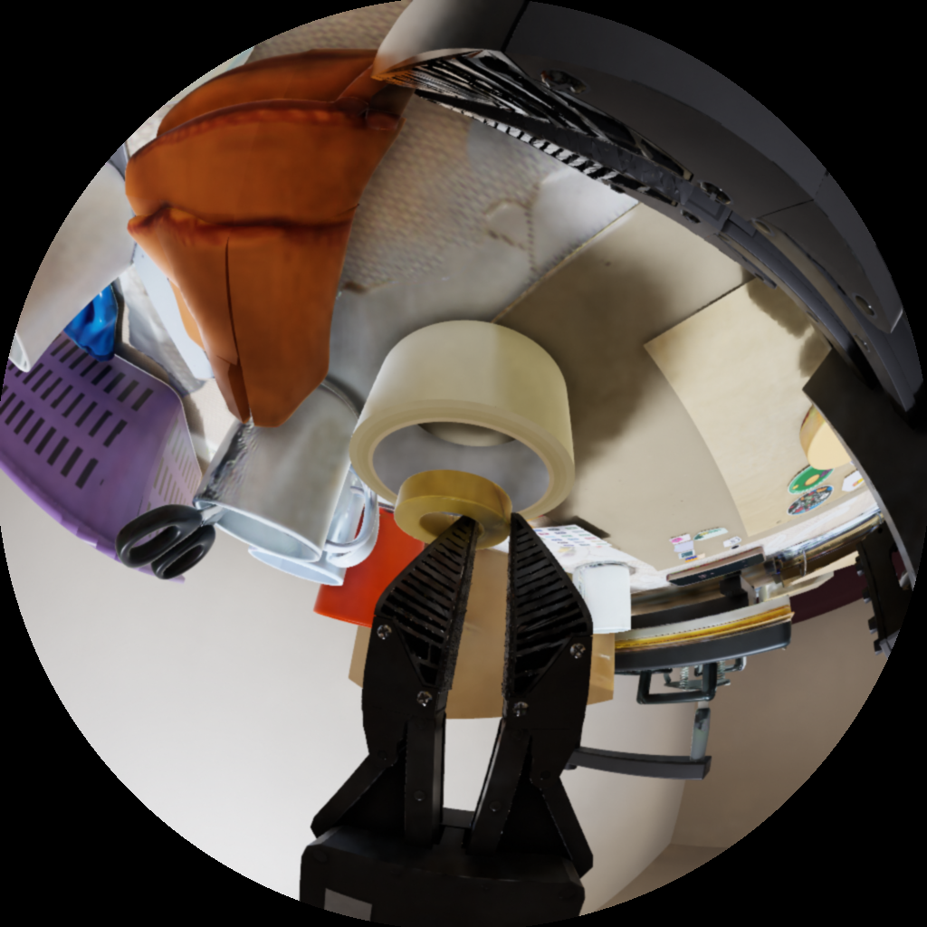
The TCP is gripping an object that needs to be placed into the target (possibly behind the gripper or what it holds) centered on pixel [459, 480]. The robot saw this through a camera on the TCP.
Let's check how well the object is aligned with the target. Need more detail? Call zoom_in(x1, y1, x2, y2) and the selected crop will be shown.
zoom_in(310, 320, 610, 620)
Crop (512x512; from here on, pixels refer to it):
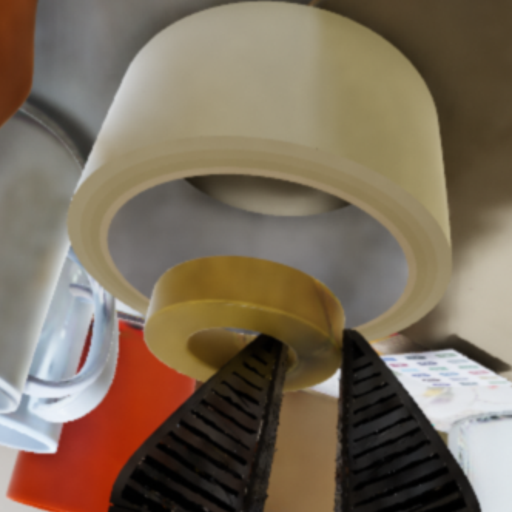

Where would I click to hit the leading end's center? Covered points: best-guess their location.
[248, 311]

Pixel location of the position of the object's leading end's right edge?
[342, 325]

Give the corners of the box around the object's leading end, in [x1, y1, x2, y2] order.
[154, 253, 344, 353]

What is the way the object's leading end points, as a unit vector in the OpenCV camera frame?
[0.13, -0.79, 0.59]

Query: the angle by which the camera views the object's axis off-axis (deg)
60.6

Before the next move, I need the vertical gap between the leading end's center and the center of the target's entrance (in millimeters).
10

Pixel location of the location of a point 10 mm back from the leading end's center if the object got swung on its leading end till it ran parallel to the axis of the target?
[242, 348]

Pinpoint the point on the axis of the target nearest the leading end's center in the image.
[249, 308]

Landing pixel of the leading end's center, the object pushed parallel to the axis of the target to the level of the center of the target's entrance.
[253, 277]

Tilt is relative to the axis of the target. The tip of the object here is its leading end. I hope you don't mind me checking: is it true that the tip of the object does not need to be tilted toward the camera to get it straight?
No

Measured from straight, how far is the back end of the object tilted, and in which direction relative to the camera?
3.4°, toward the camera

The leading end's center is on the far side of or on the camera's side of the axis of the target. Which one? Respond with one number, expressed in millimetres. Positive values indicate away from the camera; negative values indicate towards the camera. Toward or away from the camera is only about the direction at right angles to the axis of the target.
2

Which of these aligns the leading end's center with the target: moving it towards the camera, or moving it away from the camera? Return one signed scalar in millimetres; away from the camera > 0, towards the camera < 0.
-2
